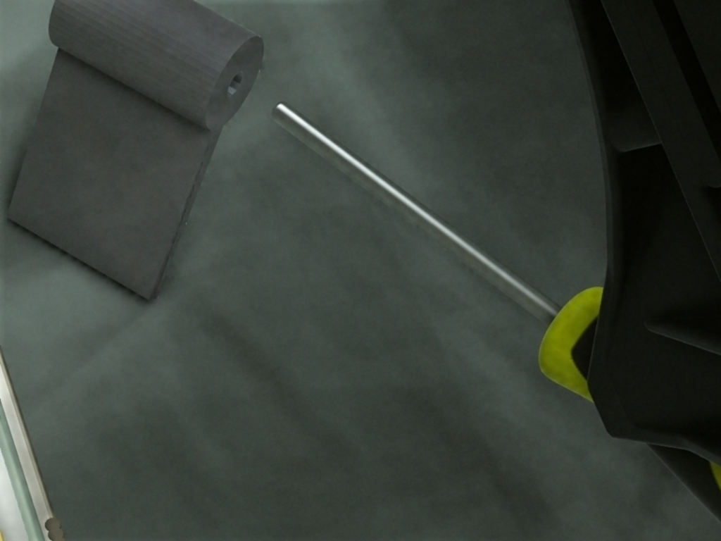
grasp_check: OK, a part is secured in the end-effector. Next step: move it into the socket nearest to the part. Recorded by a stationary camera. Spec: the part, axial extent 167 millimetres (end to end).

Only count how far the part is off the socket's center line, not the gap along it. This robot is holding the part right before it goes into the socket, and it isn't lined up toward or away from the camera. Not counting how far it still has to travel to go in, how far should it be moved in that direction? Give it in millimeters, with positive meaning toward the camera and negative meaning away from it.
+11 mm

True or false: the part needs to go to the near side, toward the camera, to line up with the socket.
True

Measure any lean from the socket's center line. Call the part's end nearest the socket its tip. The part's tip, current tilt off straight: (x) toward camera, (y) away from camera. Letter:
y

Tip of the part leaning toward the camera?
No

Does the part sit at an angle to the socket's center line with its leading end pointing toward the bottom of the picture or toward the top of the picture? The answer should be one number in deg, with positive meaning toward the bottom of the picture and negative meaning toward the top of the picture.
-7.0

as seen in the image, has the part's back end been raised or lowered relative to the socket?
it's been lowered.

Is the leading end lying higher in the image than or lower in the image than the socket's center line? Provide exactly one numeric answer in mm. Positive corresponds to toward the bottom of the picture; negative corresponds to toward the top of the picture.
0
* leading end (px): (276, 108)
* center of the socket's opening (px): (235, 83)
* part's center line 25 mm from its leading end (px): (363, 173)
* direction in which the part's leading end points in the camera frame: [-0.74, -0.56, 0.37]
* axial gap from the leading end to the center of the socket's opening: 7 mm
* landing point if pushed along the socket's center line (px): (248, 93)
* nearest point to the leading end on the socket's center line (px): (264, 99)
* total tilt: 12.4°
